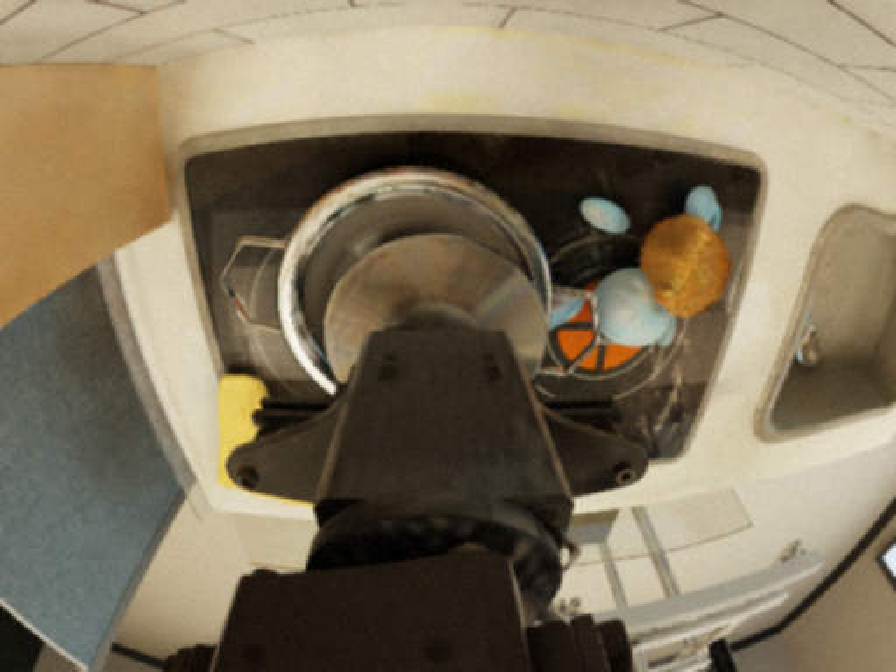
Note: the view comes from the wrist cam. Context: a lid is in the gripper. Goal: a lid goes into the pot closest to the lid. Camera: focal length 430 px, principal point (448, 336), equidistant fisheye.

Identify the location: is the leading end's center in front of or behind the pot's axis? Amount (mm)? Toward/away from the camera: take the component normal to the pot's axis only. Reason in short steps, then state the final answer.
Leading end at (434, 344), pot at (411, 311)
Gap along the axis ≈ 3.4 mm
Pushed straight in, it lands at (434, 339)
Its miss has a component of 26.7 px away from the viewer
Scale that way ≈ 2.42 px/mm
Offset = 26.7 / 2.42 = 11.0 mm
Answer: 11.0 mm behind
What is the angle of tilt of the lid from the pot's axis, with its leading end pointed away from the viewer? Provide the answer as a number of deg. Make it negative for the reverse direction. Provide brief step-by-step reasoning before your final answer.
Leading end at (434, 344)
10 mm back along its center line: (435, 358)
If it were straight, that would be at (435, 358)
The difference has a component of 0.3 px away from the viewer
At about 2.46 px/mm, that's 0.3 / 2.46 = 0.1 mm
Its back end leans asin(0.1 / 10) = 1° that way, so its leading end points toward the viewer
Answer: -1
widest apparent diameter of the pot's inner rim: 240 px
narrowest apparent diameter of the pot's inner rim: 217 px
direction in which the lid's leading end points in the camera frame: [-0.03, -0.49, 0.87]
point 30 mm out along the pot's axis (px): (407, 355)
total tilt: 1°
